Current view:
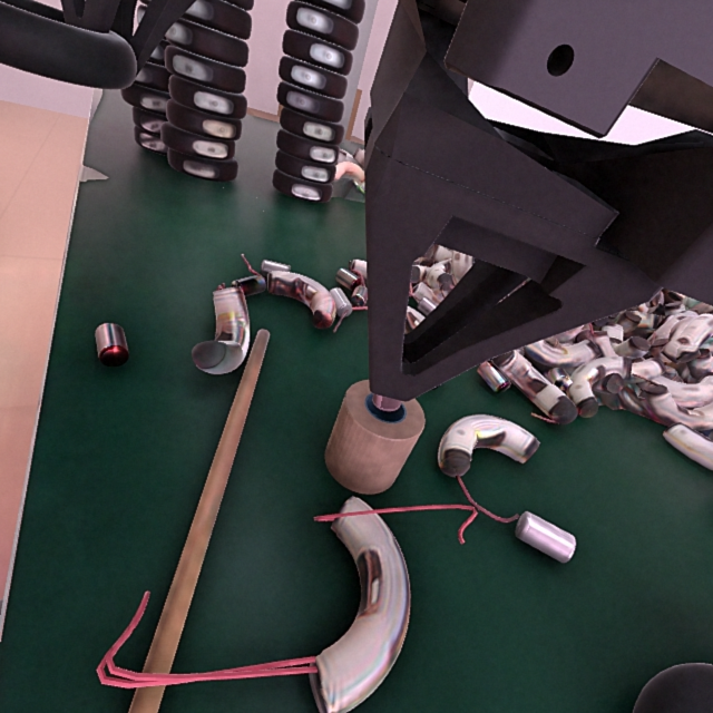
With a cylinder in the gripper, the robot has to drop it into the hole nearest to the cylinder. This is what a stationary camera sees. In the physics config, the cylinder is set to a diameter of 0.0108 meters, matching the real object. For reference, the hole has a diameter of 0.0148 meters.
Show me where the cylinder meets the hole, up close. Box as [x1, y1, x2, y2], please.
[320, 350, 440, 470]
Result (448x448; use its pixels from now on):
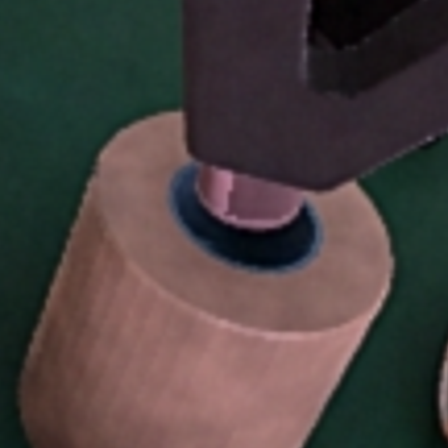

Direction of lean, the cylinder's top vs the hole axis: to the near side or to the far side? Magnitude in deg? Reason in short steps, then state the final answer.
Lower end at (248, 193)
10 mm back along its center line: (264, 119)
If it were straight, that would be at (282, 118)
The difference has a component of 7.5 px to the near side
At about 6.08 px/mm, that's 7.5 / 6.08 = 1.2 mm
Its top leans asin(1.2 / 10) = 7° that way, so its lower end points to the far side
Answer: near side, 7°

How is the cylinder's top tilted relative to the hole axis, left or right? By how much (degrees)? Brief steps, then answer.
Lower end at (248, 193)
10 mm back along its center line: (264, 119)
If it were straight, that would be at (282, 118)
The difference has a component of 15.9 px left
At about 10.57 px/mm, that's 15.9 / 10.57 = 1.5 mm
Its top leans asin(1.5 / 10) = 9° that way, so its lower end points right
Answer: left, 9°

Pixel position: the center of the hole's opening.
(245, 213)

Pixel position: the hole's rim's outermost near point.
(225, 258)

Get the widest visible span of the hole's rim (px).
148 px

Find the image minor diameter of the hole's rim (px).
93 px

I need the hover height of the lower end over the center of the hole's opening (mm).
2.7 mm

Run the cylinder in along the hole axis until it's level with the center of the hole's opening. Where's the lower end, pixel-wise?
(240, 212)
